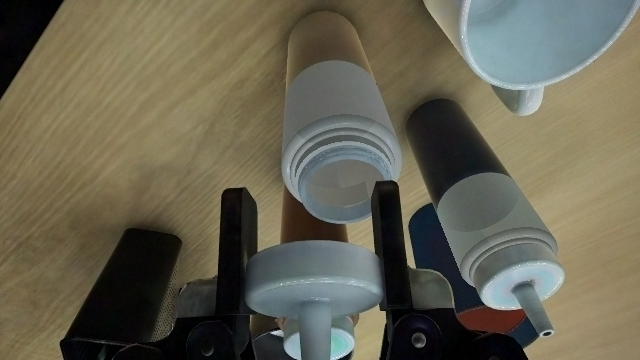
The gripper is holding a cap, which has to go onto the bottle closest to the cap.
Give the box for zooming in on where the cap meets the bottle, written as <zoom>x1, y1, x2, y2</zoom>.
<zoom>160, 70, 450, 360</zoom>
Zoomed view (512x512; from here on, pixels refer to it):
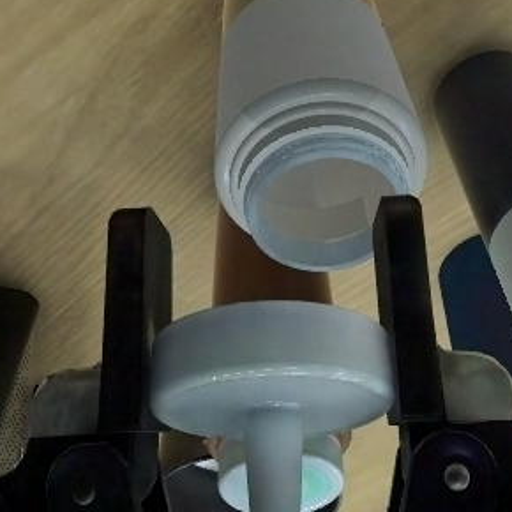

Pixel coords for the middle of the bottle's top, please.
(327, 216)

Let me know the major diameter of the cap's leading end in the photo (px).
237

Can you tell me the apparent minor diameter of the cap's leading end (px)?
86

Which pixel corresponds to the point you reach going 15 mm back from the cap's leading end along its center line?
(273, 439)

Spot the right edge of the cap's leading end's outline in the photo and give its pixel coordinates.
(389, 342)

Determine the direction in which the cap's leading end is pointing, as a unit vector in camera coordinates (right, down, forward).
[-0.03, -0.83, 0.56]

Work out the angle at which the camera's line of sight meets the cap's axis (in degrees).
69

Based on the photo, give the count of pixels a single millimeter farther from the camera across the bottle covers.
3.6

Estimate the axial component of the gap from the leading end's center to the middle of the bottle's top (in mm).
33.5

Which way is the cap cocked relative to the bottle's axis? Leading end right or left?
Right

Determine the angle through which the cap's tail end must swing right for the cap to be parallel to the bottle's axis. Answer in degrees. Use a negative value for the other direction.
2

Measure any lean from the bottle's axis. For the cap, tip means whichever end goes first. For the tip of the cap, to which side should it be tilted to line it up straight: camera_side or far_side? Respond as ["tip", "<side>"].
["tip", "far_side"]

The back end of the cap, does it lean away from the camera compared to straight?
Yes
